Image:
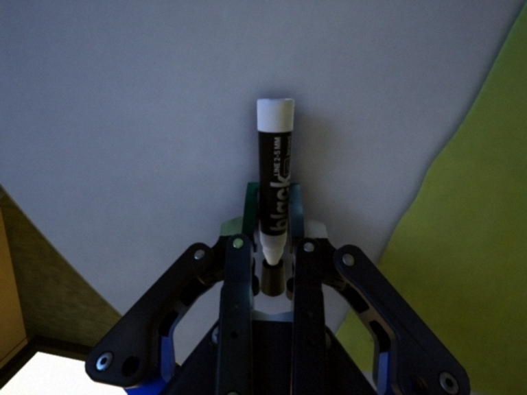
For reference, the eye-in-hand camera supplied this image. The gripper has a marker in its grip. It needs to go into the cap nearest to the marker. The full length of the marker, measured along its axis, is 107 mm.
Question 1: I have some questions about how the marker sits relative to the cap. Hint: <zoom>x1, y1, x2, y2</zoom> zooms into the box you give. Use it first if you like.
<zoom>240, 200, 340, 300</zoom>
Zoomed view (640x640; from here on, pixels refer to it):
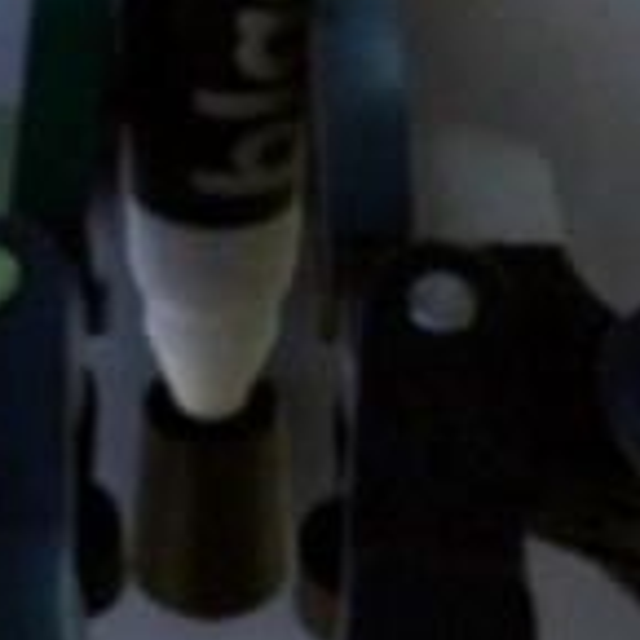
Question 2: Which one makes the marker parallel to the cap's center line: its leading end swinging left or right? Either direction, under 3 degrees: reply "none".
none
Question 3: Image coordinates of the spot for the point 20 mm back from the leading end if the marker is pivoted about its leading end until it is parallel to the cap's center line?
[211, 238]
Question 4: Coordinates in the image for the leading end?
[209, 393]
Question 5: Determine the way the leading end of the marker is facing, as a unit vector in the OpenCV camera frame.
[0.01, 0.90, 0.43]
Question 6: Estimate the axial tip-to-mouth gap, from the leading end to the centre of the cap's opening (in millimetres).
3
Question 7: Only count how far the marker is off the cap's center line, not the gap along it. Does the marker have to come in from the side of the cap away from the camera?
No
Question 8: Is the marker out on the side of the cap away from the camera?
No
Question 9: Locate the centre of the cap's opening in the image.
[210, 403]
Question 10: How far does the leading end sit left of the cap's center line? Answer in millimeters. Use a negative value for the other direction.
0
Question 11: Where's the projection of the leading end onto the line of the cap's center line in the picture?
[211, 384]
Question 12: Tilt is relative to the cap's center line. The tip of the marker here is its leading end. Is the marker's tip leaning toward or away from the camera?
It's leaning away from the camera.
